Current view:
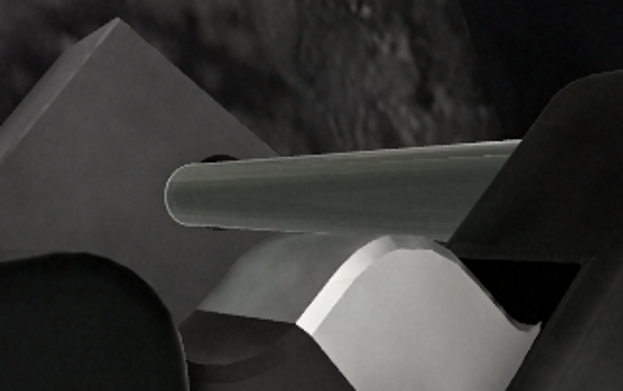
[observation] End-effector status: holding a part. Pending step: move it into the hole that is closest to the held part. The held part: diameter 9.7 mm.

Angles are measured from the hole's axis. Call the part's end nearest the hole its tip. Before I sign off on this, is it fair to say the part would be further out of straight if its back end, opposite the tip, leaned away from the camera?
Yes
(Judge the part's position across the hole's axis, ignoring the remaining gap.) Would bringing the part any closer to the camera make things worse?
Yes
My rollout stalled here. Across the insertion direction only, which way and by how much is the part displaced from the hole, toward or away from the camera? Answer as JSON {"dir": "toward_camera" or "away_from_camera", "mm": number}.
{"dir": "toward_camera", "mm": 5.6}
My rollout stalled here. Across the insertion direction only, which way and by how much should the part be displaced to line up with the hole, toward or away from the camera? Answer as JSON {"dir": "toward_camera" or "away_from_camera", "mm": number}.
{"dir": "away_from_camera", "mm": 5.6}
